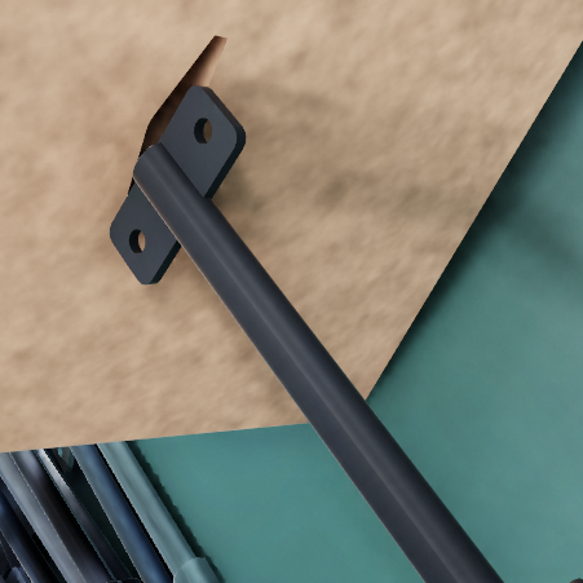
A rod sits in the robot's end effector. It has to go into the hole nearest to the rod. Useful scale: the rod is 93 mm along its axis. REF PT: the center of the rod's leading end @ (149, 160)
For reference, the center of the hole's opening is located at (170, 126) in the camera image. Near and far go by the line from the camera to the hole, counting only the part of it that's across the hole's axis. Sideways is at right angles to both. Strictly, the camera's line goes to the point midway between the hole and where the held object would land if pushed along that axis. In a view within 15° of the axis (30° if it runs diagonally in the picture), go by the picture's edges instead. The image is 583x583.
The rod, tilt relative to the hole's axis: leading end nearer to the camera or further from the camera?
Nearer
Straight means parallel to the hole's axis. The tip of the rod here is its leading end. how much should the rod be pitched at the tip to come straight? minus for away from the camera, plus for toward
-12°
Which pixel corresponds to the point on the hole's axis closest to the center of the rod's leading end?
(179, 139)
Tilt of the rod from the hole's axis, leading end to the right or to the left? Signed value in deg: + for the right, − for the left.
-4
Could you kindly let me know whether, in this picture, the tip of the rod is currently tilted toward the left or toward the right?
The tip is tilted toward the left.
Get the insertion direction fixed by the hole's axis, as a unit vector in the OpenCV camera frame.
[-0.42, -0.61, 0.67]
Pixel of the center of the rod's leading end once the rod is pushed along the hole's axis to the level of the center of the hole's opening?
(141, 146)
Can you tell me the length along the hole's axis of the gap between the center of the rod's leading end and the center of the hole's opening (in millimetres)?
2.2
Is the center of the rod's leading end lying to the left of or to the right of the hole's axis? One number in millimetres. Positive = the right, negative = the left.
-3.1
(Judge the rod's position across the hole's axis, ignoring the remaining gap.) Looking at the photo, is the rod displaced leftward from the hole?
Yes
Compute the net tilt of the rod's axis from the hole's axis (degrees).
13
